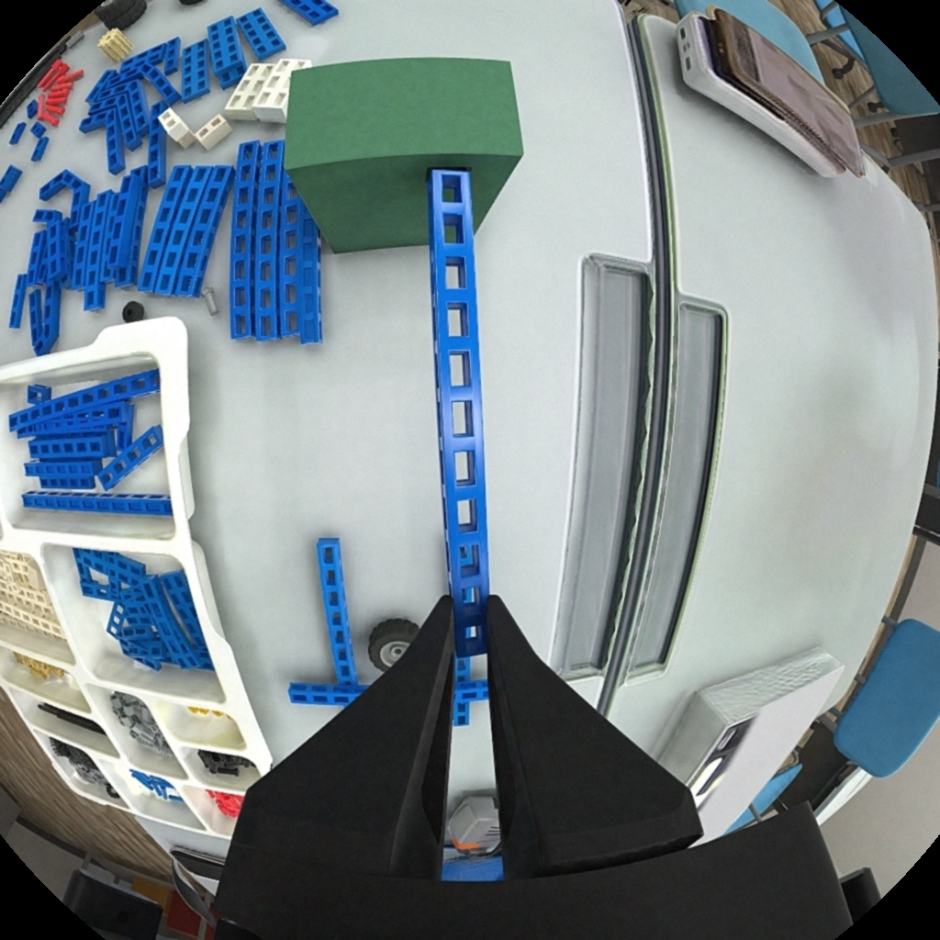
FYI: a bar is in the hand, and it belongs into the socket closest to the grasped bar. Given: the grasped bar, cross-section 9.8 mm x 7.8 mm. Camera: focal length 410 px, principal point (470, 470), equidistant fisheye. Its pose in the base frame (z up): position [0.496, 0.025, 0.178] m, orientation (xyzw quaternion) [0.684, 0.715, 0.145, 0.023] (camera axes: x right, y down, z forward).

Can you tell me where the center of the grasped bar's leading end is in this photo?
(448, 177)

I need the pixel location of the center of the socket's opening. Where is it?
(447, 174)

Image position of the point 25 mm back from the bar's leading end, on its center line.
(451, 261)

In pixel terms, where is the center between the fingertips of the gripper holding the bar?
(470, 611)

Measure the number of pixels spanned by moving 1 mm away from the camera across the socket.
1.5

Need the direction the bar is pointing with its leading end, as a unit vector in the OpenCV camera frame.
[-0.05, -0.98, -0.17]

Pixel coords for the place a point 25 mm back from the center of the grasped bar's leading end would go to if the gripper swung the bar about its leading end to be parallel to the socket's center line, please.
(454, 263)

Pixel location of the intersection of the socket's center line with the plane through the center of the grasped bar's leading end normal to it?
(448, 186)

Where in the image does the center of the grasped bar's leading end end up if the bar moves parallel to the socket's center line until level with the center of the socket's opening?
(447, 164)

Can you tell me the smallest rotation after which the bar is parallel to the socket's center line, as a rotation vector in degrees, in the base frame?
[-1, 5, 2]

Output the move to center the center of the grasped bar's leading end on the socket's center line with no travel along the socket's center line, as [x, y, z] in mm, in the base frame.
[-0.1, 0.9, -6.2]

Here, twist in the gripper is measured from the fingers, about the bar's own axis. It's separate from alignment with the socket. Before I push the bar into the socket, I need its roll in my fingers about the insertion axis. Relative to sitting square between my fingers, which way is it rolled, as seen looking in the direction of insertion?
Clockwise

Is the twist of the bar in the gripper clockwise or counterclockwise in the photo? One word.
clockwise

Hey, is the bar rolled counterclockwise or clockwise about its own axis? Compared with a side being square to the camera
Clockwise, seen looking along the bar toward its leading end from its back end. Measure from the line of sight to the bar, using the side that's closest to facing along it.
clockwise

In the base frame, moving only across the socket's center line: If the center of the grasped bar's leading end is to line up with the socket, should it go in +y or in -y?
+y

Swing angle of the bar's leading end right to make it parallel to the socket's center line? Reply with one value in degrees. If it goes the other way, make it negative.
-1

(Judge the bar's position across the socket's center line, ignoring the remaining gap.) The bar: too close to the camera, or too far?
Too close

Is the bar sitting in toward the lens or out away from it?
in

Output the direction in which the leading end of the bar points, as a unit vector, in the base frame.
[-0.99, -0.10, -0.08]

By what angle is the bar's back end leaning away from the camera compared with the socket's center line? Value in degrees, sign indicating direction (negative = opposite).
-5

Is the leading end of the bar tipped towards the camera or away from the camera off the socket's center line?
away
